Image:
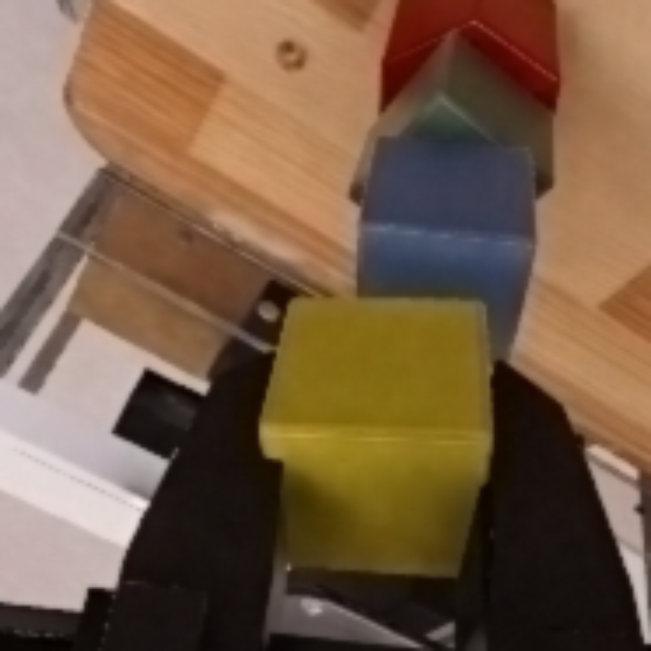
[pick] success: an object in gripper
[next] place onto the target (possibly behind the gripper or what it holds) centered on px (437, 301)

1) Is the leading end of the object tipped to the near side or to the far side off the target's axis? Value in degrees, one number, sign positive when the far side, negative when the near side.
5.1
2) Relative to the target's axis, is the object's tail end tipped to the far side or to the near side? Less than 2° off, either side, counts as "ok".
near side
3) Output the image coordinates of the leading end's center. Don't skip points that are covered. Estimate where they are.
(387, 369)
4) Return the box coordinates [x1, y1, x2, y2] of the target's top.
[352, 221, 539, 372]
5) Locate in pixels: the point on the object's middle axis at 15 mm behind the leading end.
(380, 436)
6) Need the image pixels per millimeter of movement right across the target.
5.8
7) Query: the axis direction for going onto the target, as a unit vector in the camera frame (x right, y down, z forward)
[0.21, -0.72, 0.66]
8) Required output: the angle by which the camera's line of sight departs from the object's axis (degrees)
40.6
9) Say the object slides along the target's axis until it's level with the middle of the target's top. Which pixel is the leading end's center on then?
(402, 297)
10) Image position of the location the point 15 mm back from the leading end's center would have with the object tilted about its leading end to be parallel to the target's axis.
(372, 441)
